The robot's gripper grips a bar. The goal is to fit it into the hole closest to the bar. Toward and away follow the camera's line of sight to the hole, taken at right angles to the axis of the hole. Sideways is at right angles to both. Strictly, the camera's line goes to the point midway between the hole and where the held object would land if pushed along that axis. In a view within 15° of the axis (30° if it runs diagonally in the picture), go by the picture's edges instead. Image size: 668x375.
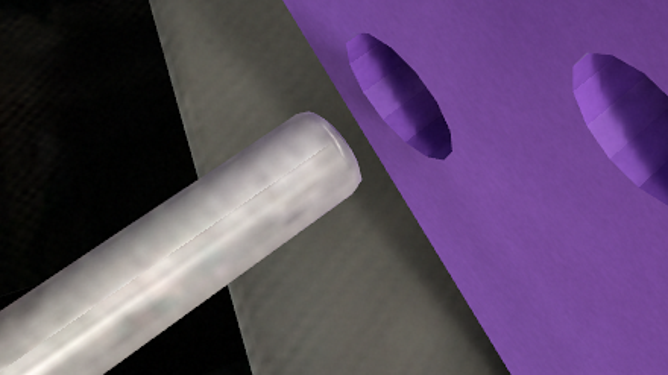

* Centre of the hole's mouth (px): (398, 96)
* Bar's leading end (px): (338, 144)
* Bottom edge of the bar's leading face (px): (366, 184)
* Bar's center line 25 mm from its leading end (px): (69, 327)
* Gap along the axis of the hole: 6 mm
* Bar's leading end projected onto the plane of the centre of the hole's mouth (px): (391, 106)
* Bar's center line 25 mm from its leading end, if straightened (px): (78, 335)
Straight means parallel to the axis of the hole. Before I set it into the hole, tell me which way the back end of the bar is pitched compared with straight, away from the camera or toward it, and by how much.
Away from the camera by 2.9°
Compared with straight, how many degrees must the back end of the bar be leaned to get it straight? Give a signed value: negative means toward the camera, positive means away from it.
-2.9°
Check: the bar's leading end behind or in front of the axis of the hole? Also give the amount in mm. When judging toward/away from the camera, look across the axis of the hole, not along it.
Behind, 3 mm
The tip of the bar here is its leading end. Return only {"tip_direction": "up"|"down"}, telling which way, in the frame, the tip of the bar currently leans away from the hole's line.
{"tip_direction": "down"}
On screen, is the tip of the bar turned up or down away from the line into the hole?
down
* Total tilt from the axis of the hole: 3.6°
